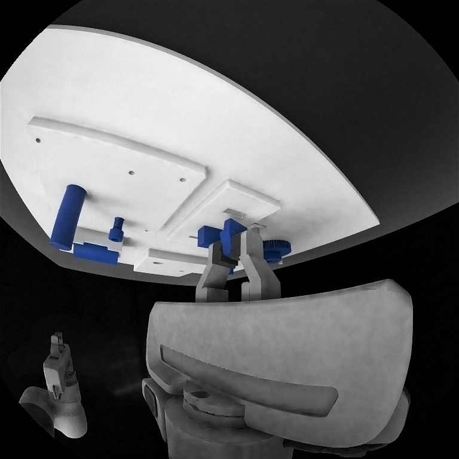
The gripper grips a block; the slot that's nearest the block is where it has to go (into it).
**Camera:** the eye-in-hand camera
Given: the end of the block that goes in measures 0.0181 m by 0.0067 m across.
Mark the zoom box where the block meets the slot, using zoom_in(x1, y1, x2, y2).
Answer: zoom_in(190, 150, 290, 250)
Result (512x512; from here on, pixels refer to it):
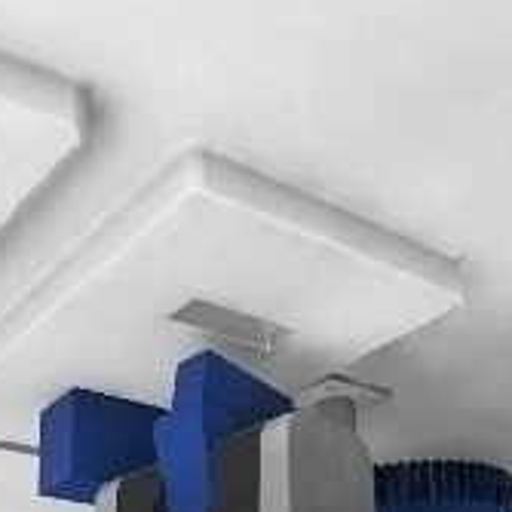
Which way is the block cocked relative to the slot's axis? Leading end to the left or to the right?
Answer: Right
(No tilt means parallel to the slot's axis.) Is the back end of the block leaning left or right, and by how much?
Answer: Left, 7°
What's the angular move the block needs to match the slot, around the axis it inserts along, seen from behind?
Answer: 7 degrees counterclockwise
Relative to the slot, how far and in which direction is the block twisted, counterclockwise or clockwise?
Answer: It's twisted 7° clockwise.
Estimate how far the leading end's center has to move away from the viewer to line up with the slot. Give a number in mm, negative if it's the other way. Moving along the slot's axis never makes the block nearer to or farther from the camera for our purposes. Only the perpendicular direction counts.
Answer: -3.6
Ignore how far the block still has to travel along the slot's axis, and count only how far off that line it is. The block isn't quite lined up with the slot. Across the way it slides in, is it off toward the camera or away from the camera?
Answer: away
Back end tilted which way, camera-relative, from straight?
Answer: Toward the camera.
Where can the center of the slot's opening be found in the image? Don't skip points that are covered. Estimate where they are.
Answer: (234, 326)
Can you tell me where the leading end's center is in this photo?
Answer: (236, 382)
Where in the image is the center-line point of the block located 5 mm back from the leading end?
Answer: (233, 411)
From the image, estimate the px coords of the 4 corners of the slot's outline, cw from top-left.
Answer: (165, 319), (195, 298), (300, 332), (269, 350)
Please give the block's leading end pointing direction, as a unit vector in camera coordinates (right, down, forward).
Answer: [0.10, -0.86, 0.49]
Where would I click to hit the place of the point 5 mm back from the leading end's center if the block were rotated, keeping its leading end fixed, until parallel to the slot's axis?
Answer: (237, 413)
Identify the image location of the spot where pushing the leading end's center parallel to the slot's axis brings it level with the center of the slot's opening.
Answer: (234, 337)
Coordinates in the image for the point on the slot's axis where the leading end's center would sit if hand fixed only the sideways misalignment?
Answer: (236, 372)
